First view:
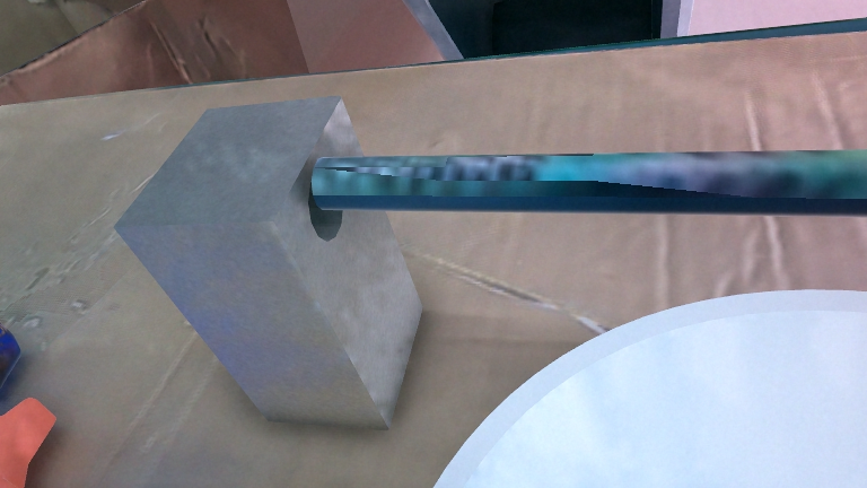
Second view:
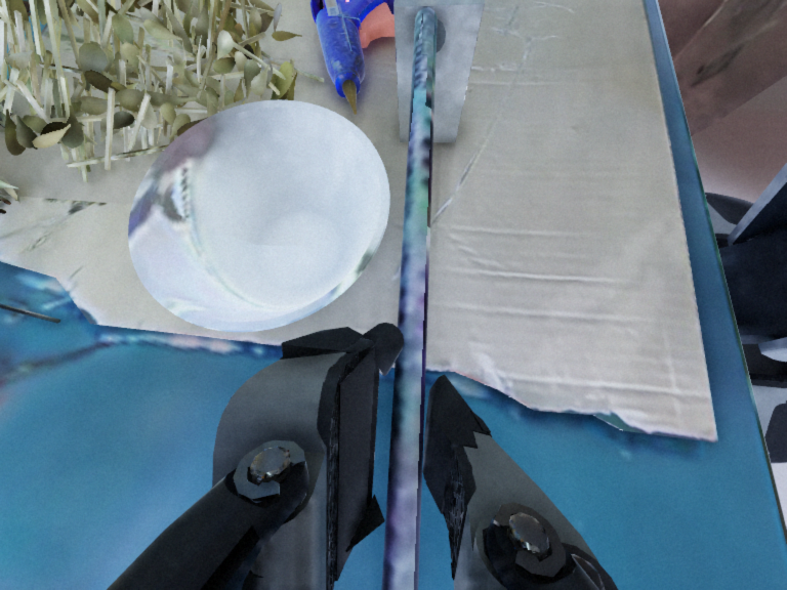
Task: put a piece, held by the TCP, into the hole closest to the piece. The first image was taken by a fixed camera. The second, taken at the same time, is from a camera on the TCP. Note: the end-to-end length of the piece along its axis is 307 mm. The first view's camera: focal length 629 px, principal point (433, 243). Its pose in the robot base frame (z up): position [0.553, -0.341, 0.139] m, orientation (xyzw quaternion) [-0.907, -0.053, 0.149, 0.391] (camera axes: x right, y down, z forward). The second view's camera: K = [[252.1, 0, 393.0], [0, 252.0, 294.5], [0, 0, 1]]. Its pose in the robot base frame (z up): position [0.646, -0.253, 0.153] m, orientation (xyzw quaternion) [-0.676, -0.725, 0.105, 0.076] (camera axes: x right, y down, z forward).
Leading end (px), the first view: (323, 183)
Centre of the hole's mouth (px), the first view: (326, 204)
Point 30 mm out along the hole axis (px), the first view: (466, 198)
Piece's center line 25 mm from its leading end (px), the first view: (447, 183)
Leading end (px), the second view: (426, 21)
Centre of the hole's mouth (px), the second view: (430, 37)
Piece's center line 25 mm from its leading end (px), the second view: (423, 66)
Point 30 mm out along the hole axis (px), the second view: (427, 83)
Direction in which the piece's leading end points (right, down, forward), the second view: [0.06, -0.98, 0.18]
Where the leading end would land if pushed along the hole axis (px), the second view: (426, 17)
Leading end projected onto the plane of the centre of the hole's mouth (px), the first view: (309, 184)
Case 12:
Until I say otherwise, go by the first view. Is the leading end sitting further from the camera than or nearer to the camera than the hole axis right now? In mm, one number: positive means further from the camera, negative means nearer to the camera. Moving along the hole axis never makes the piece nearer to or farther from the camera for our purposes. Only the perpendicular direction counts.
-6.7
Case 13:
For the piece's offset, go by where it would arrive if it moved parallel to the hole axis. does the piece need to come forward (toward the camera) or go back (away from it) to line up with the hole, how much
back, 6.7 mm
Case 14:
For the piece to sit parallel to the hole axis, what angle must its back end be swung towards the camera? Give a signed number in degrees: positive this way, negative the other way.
3
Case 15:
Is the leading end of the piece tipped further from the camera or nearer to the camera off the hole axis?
Nearer
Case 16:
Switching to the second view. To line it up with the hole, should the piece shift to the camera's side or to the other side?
the other side
